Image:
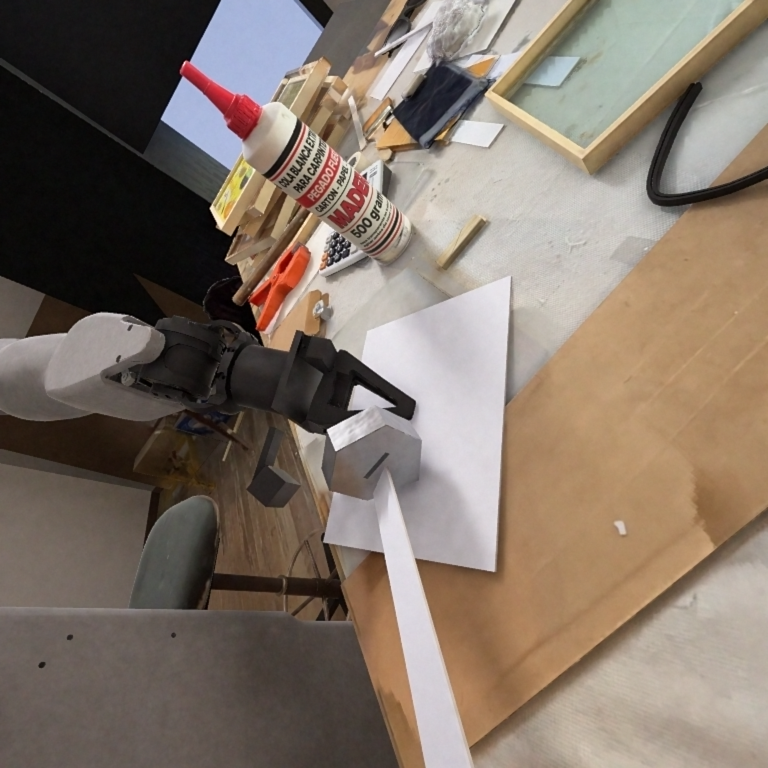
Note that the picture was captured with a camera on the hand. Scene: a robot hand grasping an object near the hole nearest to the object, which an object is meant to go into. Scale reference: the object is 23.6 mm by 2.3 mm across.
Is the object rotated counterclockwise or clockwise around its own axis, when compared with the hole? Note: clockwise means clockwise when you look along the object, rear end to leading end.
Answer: Counterclockwise

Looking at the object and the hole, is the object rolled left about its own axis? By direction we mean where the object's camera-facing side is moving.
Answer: Yes

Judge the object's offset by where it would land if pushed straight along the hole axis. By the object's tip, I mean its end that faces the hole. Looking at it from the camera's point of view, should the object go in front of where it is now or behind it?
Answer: front

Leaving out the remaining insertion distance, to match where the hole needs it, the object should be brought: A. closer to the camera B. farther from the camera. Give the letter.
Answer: A

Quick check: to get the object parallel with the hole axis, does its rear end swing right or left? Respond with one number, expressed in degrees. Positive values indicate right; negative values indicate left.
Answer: 7.0

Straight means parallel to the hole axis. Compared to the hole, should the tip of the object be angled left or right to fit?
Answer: Left.

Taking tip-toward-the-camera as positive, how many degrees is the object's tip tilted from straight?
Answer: -21.3 degrees

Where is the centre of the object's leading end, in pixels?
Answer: (380, 480)

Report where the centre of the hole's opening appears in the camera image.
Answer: (376, 465)

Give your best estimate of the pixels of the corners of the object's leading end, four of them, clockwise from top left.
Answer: (385, 465), (388, 466), (375, 494), (372, 493)

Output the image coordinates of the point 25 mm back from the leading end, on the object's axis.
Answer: (385, 500)

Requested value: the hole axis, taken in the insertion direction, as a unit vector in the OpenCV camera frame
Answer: [-0.37, -0.56, 0.74]

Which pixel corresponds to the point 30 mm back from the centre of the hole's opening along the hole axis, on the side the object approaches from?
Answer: (392, 498)

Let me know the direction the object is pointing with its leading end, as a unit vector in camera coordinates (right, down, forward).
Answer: [-0.14, -0.32, 0.94]

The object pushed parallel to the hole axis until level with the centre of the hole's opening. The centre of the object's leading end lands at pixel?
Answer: (377, 473)
